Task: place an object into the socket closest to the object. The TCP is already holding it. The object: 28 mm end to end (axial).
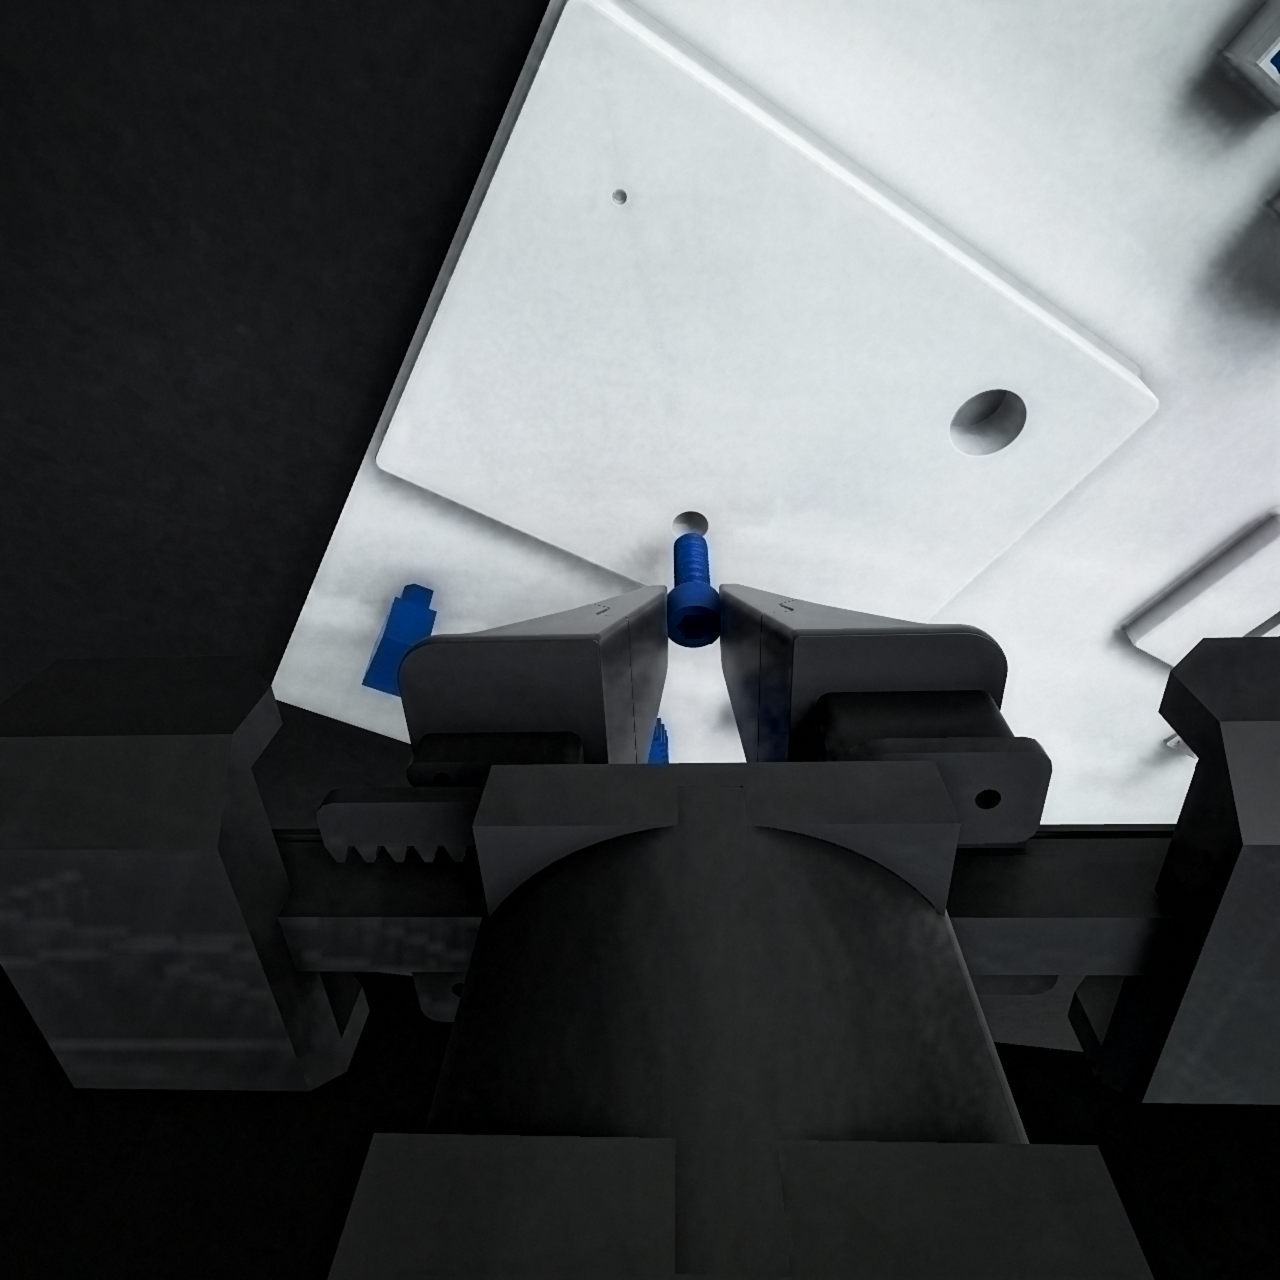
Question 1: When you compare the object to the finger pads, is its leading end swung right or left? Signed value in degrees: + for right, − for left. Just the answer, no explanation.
-0.9
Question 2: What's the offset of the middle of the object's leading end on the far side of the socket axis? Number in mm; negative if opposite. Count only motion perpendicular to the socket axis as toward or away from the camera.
-4.4
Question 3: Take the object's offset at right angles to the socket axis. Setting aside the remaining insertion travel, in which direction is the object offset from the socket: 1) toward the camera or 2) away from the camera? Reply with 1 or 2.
1
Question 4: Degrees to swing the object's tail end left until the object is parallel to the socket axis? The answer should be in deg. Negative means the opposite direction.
-1.1
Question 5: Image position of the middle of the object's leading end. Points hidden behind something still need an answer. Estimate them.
[690, 546]
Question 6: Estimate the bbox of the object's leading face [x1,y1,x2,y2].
[673, 532, 707, 559]
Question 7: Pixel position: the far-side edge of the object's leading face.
[691, 560]
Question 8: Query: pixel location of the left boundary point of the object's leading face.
[673, 547]
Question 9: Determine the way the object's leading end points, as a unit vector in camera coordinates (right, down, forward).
[0.02, -0.69, 0.72]
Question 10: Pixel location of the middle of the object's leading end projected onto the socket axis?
[692, 561]
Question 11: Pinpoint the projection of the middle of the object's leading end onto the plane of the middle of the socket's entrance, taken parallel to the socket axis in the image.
[687, 512]
